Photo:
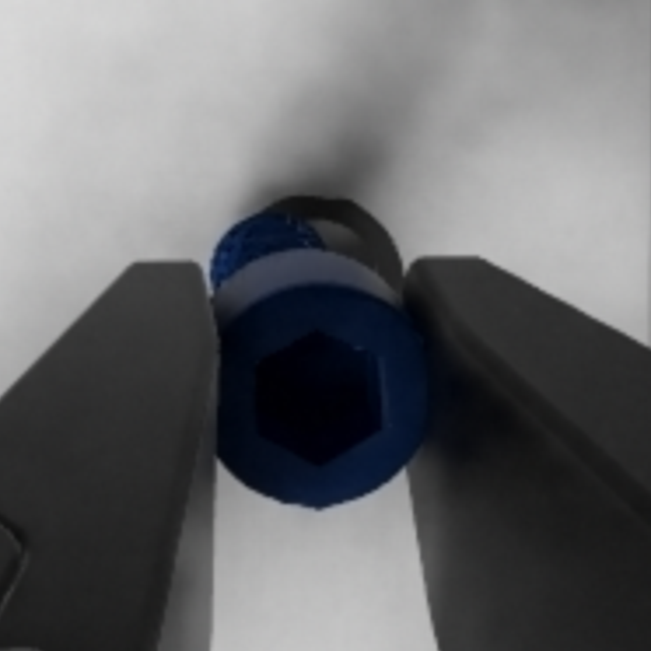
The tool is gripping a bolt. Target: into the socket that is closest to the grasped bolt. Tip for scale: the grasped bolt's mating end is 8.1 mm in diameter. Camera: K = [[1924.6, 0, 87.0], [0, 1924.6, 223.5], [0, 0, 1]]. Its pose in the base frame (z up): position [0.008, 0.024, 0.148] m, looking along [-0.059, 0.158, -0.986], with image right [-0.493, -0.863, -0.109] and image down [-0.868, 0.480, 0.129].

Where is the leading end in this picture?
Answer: x=269, y=269
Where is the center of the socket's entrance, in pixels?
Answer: x=314, y=282
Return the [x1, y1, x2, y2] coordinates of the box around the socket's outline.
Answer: [250, 219, 378, 344]
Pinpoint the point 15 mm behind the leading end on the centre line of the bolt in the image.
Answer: x=292, y=330
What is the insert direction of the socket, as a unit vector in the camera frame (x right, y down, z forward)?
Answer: [0.11, -0.13, 0.99]
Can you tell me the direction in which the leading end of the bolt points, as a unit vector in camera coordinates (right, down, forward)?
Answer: [0.00, -0.22, 0.97]
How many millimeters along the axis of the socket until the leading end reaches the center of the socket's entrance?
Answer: Hard to tell from nearly end-on: about 0 to 6 mm. A look from the side would help.
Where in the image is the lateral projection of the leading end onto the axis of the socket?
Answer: x=315, y=290
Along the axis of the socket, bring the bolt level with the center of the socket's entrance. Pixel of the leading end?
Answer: x=270, y=261
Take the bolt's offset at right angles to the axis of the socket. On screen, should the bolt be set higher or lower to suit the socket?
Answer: lower
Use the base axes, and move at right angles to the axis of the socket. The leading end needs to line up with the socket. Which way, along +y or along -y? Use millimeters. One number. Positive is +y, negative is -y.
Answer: -2.0
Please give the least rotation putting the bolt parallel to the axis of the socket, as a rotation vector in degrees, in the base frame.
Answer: [-3, 8, 0]
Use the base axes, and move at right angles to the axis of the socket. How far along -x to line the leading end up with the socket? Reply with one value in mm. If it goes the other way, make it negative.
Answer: 2.7
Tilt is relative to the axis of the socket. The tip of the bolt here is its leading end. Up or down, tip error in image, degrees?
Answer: Up 5.4°
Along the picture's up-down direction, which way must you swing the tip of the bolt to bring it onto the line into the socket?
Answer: Downward
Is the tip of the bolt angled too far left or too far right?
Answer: Too far left
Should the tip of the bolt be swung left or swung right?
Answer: It should be swung right.
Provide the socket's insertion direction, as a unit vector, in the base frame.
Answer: [0.00, 0.00, -1.00]
